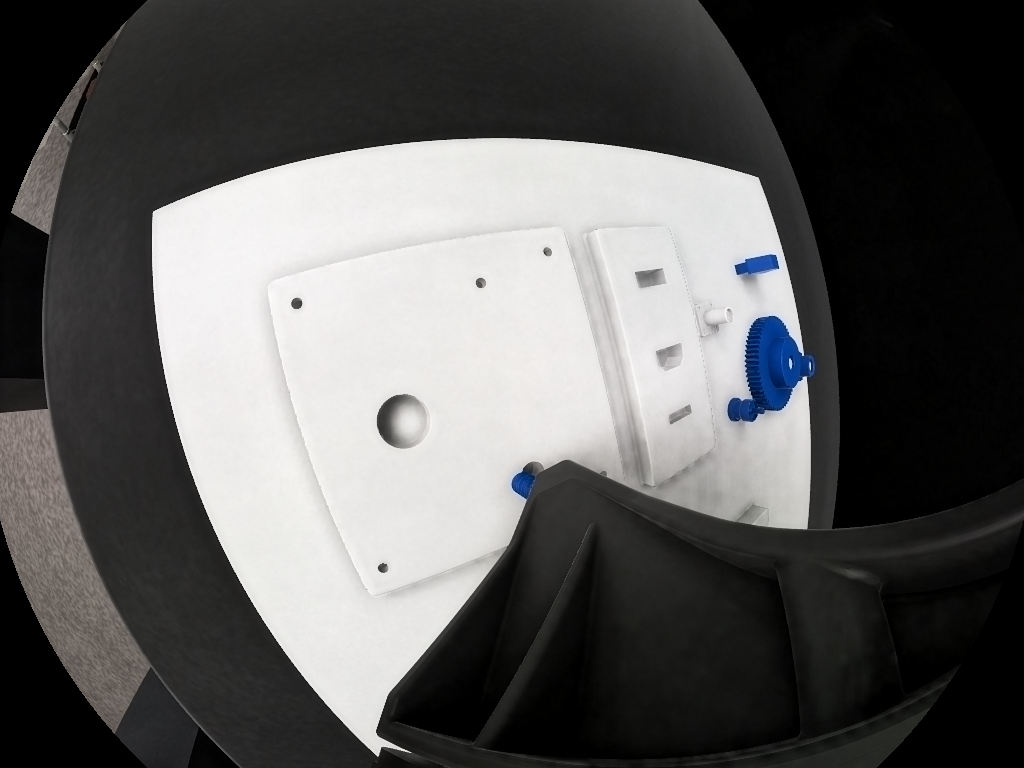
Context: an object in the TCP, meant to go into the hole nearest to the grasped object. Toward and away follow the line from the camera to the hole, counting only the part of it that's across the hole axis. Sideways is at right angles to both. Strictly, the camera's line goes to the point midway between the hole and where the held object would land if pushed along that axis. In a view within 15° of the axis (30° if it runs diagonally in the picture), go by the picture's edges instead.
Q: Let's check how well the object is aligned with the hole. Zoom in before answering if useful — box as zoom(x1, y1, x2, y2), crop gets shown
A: zoom(480, 420, 580, 520)
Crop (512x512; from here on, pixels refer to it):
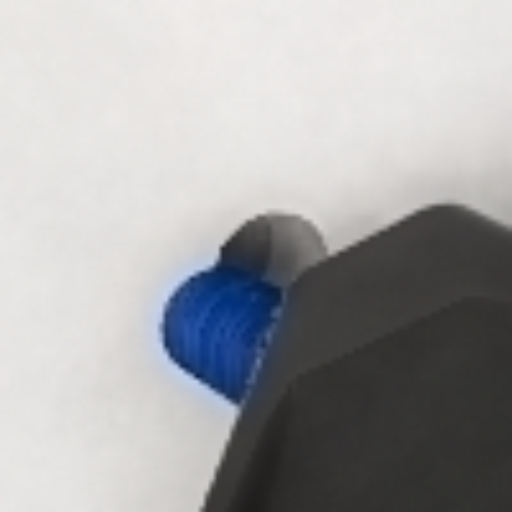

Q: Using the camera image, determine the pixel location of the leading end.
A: (214, 319)

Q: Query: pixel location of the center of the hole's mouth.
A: (274, 274)

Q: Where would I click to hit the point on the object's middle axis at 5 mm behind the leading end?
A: (245, 339)

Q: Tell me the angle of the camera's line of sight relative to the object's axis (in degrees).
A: 29.2°

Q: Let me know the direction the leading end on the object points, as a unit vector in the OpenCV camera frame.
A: [-0.39, -0.01, 0.92]

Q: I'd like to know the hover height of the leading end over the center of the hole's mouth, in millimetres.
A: 2.5 mm

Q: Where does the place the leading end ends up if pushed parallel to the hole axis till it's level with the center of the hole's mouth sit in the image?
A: (199, 311)

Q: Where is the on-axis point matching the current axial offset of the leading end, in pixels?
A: (289, 282)

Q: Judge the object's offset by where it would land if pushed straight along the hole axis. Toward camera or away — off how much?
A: 3.8 mm toward the camera.

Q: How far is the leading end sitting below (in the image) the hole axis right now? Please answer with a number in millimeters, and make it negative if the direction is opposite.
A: 4.7

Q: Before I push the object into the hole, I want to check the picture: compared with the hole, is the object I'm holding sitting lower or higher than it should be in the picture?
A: lower

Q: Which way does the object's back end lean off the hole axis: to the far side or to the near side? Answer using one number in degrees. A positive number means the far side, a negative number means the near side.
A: 0.8
